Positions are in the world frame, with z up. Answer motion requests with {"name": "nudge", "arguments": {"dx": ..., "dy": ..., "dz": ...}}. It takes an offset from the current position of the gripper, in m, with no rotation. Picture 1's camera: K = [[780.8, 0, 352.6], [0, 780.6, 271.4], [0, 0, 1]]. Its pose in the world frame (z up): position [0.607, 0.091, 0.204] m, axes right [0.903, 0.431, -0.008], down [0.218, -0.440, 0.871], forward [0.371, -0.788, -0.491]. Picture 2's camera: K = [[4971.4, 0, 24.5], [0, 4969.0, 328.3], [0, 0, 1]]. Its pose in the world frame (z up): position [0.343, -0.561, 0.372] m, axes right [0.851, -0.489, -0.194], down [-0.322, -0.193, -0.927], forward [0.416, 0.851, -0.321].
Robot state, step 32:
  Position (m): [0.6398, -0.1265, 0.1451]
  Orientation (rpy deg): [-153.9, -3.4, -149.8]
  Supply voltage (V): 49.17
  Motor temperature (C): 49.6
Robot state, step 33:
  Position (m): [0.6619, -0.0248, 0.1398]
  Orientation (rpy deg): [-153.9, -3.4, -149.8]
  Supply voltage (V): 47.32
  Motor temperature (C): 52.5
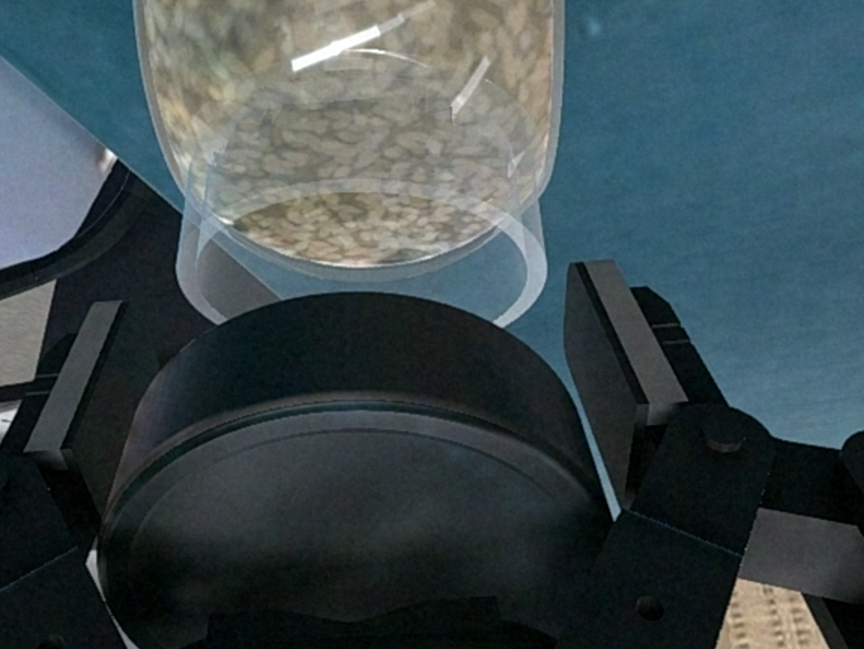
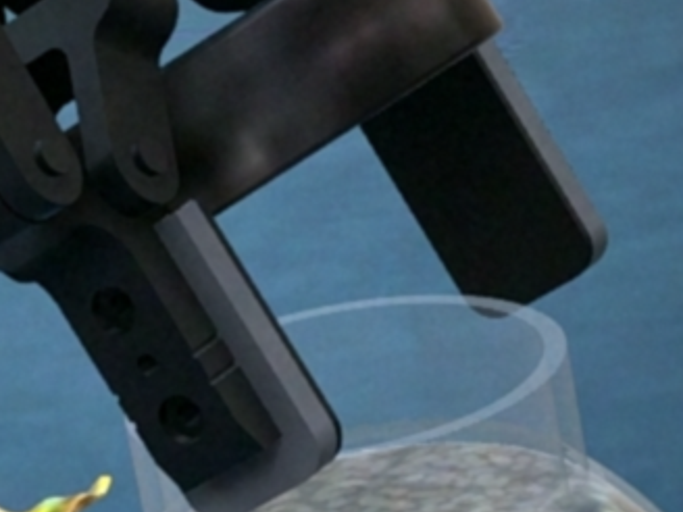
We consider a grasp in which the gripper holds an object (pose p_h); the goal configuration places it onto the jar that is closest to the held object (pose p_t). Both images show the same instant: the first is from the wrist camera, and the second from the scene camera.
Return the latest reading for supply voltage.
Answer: 47.32 V
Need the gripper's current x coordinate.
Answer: 0.6619 m
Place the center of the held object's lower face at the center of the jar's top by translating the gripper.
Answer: {"name": "nudge", "arguments": {"dx": 0.0007, "dy": -0.0003, "dz": -0.0313}}
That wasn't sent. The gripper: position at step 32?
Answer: [0.6398, -0.1265, 0.1451]
